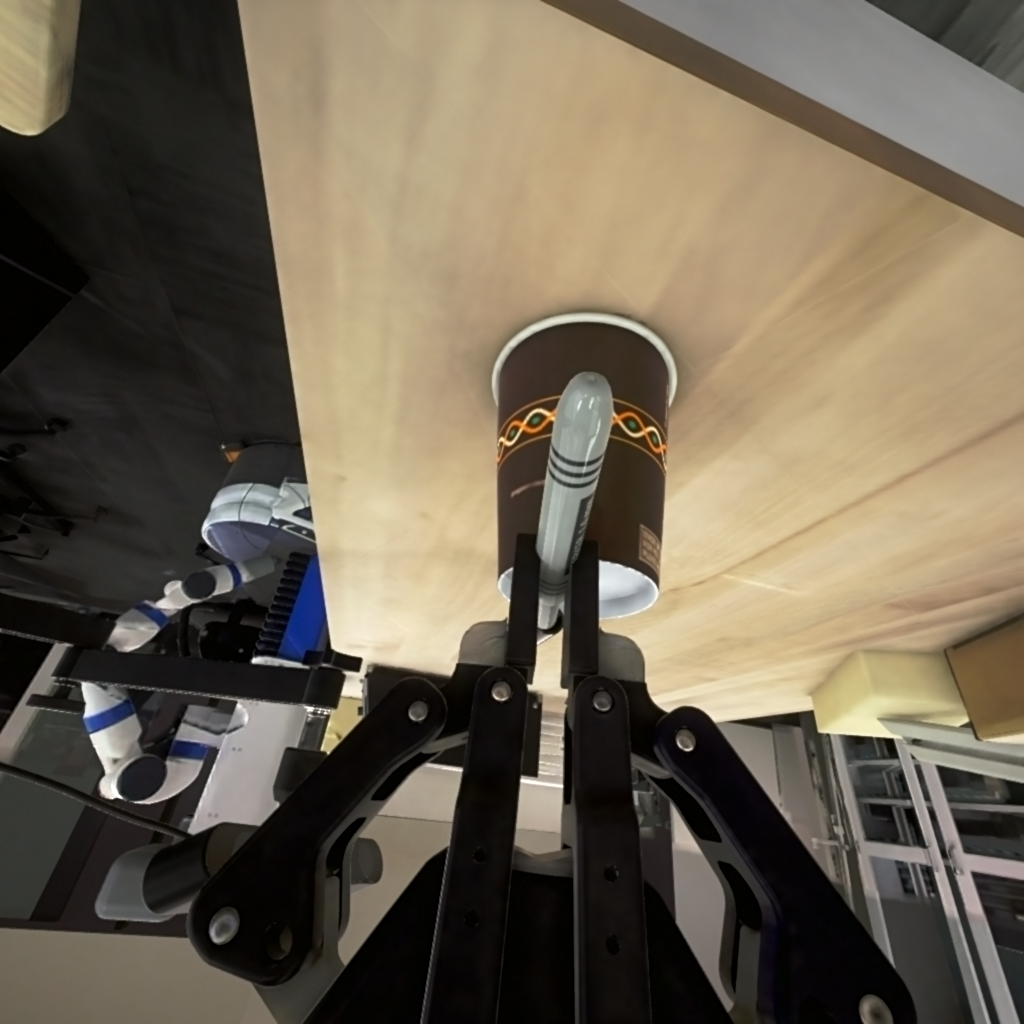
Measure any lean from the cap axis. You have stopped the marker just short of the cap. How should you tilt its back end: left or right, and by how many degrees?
Right, 17.9°
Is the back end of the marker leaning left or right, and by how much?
Left, 17.9°
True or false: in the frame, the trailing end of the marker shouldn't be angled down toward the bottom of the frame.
False
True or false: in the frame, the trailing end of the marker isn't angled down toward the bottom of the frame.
True
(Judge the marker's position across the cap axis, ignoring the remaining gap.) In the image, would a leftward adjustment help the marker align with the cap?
No
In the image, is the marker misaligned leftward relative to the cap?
Yes
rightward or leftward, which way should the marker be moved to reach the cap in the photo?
rightward
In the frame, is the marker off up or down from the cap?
down
